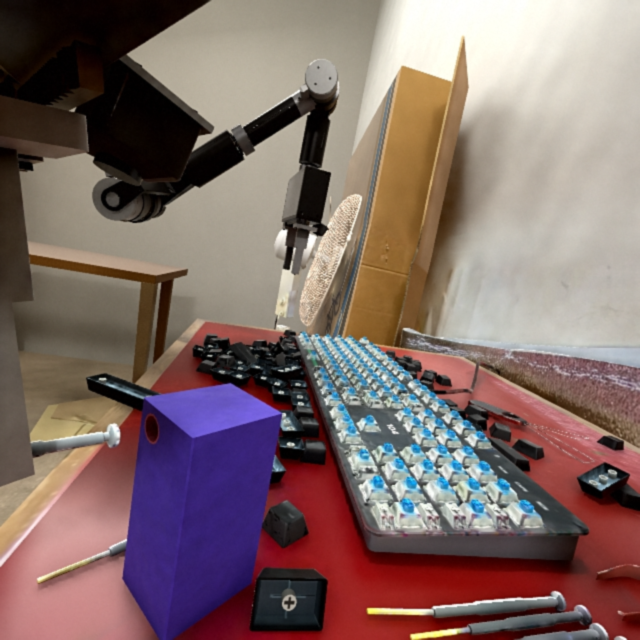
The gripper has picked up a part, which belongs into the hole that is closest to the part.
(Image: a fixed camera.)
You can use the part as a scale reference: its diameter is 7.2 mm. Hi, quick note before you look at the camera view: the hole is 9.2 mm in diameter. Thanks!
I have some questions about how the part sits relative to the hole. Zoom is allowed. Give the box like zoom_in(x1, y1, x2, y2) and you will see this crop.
zoom_in(40, 310, 240, 510)
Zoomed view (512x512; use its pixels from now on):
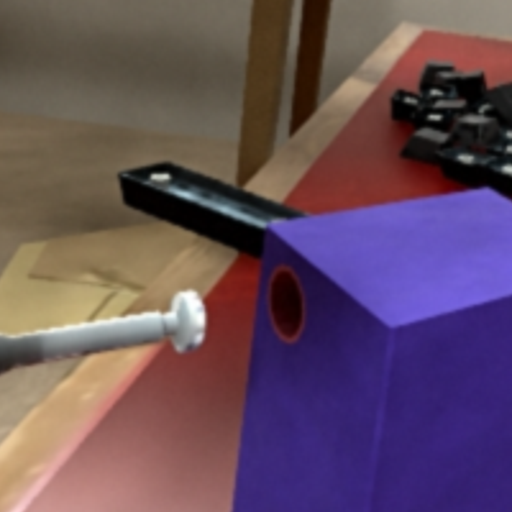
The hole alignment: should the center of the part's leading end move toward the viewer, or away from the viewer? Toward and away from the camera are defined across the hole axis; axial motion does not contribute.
away
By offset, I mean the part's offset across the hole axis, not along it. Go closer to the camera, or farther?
Farther.
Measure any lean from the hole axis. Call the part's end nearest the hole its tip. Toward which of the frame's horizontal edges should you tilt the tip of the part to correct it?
Toward the top edge
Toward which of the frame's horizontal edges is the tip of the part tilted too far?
Toward the bottom edge
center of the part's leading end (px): [197, 319]
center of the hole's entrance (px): [285, 303]
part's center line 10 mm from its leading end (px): [104, 335]
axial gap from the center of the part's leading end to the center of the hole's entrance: 12.6 mm
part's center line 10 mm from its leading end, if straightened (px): [105, 340]
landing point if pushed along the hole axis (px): [296, 297]
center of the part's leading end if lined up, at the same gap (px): [186, 326]
